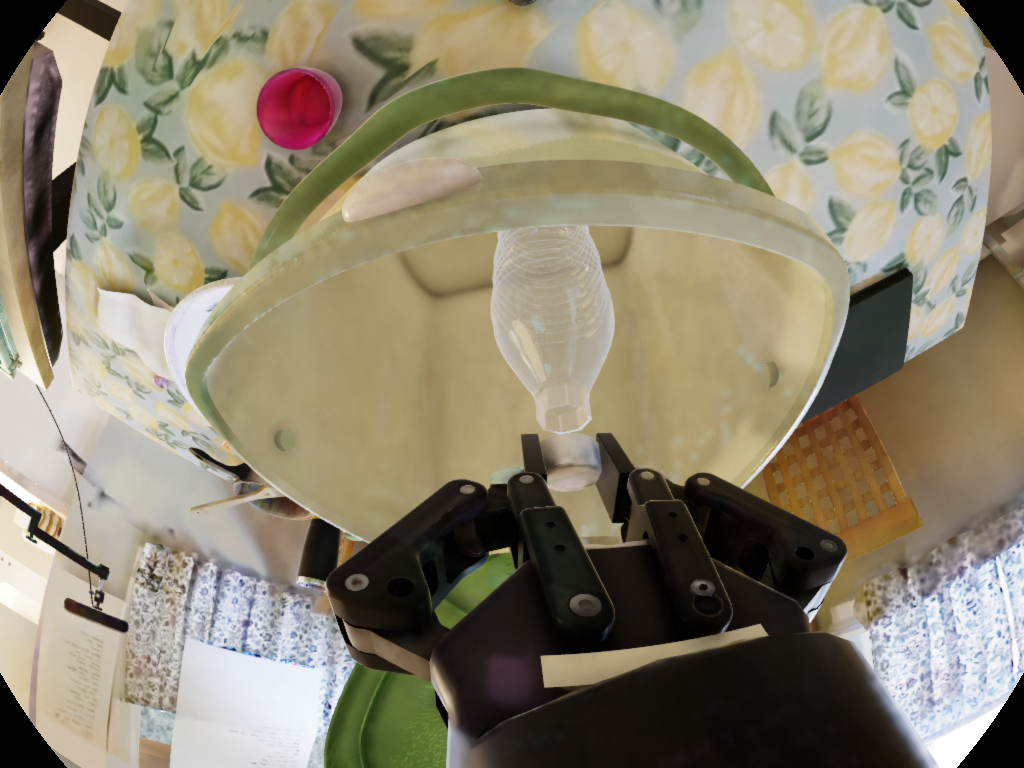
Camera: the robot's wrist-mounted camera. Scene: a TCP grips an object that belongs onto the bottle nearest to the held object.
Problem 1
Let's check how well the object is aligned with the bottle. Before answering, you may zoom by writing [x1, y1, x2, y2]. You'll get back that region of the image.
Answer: [510, 370, 640, 500]
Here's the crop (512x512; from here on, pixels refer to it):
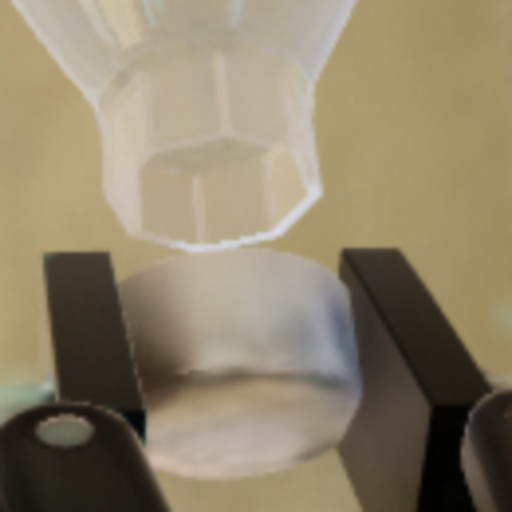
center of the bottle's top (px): (213,194)
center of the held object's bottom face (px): (222,311)
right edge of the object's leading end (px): (353,297)
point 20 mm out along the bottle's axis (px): (228,362)
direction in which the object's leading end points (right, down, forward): [-0.01, -0.78, 0.62]
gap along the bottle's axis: 8.4 mm
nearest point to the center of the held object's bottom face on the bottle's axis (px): (219,262)
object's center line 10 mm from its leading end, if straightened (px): (229,393)
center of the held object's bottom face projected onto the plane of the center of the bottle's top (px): (216,245)

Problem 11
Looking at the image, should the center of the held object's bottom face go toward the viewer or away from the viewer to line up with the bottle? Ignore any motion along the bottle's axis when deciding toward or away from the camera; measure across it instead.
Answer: toward

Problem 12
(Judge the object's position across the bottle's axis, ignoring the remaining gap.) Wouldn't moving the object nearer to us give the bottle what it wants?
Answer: Yes

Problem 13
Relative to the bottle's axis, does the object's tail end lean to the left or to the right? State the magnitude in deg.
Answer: 0.4° right

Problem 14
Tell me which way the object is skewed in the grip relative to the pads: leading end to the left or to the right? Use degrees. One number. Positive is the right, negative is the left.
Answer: +0.2
